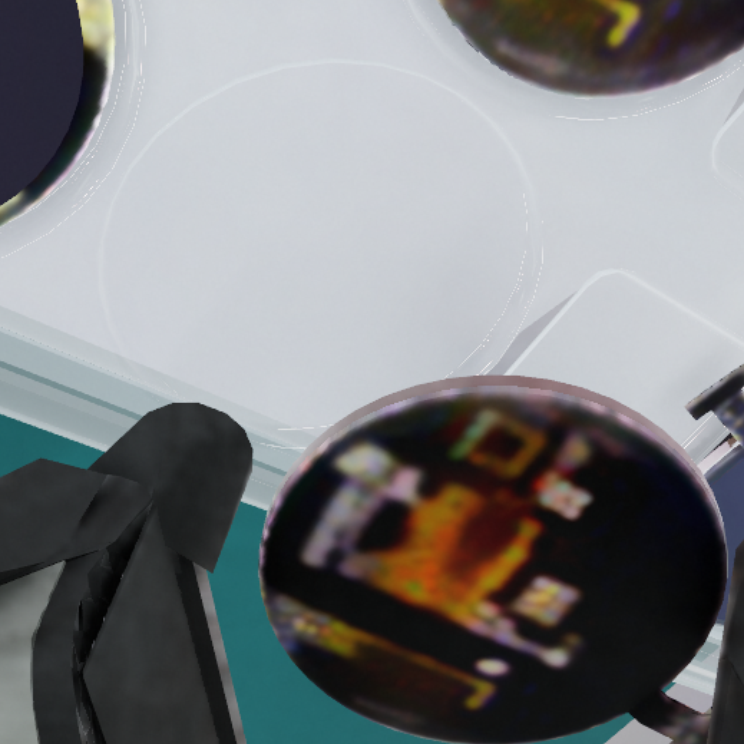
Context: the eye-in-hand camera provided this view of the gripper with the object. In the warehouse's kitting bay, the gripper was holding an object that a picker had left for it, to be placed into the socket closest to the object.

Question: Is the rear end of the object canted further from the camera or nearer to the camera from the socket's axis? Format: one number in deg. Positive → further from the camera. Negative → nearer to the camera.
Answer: -11
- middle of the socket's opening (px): (329, 277)
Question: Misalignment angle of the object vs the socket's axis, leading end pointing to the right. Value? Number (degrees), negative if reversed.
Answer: 13
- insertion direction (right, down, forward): [-0.27, -0.71, 0.65]
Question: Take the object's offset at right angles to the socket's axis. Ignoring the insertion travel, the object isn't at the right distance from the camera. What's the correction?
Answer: Bring it closer to the camera.
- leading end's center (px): (493, 568)
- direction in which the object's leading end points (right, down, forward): [-0.01, -0.64, 0.77]
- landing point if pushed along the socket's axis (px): (407, 344)
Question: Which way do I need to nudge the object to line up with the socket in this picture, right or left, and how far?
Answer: Left, 6 mm
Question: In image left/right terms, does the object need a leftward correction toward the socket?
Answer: Yes
